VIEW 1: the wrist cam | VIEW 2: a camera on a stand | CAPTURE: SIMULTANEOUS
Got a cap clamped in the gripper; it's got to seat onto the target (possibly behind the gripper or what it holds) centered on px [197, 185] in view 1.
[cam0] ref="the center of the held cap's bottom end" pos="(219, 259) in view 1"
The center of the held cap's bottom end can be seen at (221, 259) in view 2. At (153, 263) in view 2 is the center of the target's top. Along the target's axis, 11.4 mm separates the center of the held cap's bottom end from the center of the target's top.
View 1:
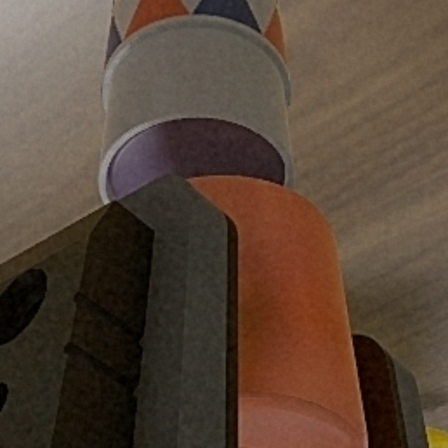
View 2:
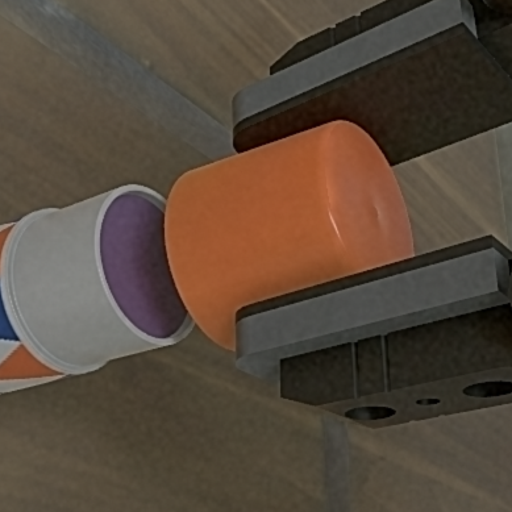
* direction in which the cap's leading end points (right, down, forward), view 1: [-0.05, -0.61, 0.79]
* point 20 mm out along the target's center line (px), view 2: (263, 229)
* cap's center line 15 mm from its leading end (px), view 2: (311, 232)
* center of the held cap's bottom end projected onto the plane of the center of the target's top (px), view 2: (160, 278)
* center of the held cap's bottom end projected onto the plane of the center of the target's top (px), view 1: (217, 186)
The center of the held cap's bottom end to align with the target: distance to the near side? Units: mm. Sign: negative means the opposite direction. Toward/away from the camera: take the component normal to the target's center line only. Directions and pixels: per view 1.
0.2
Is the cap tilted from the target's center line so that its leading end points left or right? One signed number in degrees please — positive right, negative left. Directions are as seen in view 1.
0
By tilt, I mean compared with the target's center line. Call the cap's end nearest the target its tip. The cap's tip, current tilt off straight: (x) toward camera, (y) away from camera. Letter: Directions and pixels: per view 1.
y
